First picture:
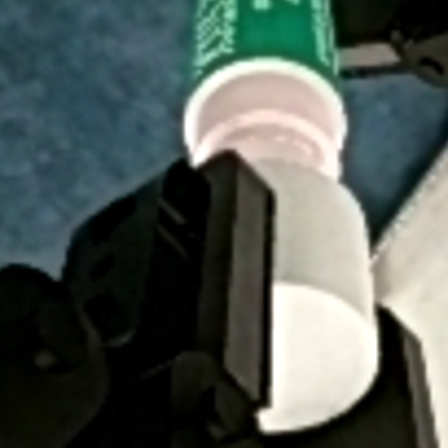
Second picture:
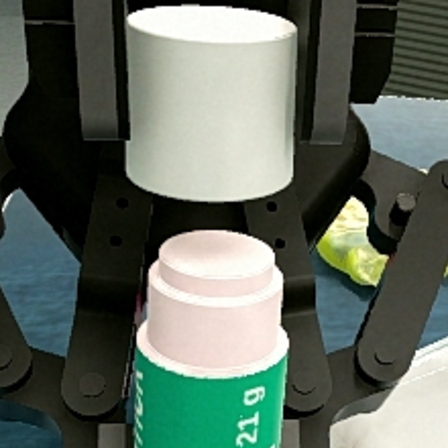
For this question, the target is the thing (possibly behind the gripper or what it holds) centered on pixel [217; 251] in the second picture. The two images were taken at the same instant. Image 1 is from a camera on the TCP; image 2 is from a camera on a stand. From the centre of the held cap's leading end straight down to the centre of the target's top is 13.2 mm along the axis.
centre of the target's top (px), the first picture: [266, 191]
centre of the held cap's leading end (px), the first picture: [268, 237]
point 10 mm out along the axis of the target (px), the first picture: [267, 234]
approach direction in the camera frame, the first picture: [-0.01, -0.42, 0.91]
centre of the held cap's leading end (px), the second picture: [210, 172]
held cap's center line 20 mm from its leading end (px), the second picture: [212, 47]
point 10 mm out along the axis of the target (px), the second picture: [220, 194]
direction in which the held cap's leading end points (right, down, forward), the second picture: [-0.08, 0.90, 0.44]
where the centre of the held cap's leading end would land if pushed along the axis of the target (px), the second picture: [207, 248]
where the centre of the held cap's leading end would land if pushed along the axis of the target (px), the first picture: [267, 179]
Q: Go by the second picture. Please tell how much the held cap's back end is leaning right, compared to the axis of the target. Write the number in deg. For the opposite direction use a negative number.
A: -1
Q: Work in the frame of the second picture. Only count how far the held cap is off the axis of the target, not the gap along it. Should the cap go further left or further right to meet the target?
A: right
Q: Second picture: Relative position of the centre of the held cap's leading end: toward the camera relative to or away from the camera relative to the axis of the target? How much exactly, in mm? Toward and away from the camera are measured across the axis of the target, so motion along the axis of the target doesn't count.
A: away, 1 mm
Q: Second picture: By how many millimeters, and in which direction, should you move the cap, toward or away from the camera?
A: 1 mm toward the camera
